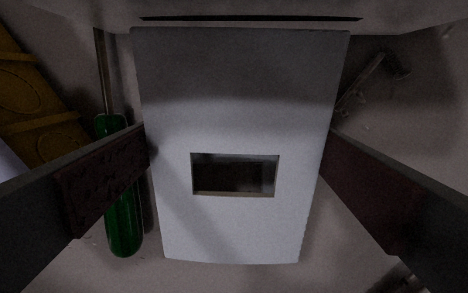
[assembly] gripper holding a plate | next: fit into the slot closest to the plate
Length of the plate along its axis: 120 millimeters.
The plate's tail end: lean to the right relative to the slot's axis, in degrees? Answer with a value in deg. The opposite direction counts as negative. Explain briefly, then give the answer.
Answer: Leading end at [239, 28]
50 mm back along its center line: [234, 154]
If it were straight, that would be at [235, 157]
The difference has a component of 1.6 px to the left
At about 2.21 px/mm, that's 1.6 / 2.21 = 0.7 mm
Its tail end leans asin(0.7 / 50) = 1° that way, so its leading end points to the right
Final answer: -1
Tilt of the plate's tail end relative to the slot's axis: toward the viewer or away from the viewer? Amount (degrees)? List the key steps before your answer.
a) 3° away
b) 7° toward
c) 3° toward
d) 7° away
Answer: If it were straight, the plate would be seen about 79° from end-on
It's seen about 82° from end-on
Its tail end leans 82 - 79 = 3° away from the viewer, so its leading end points toward the viewer
Final answer: a
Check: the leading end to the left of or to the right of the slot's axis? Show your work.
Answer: Leading end at [239, 28], slot at [249, 18]
Gap along the axis ≈ 3.7 mm
Pushed straight in, it lands at [239, 16]
Its miss has a component of 10.5 px to the left
Scale that way ≈ 2.81 px/mm
Offset = 10.5 / 2.81 = 3.7 mm
Final answer: left
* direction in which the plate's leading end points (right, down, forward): [0.02, -0.92, -0.39]
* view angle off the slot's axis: 77°
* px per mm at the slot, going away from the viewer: 0.8
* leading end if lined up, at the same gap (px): [249, 29]
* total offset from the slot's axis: 4.4 mm
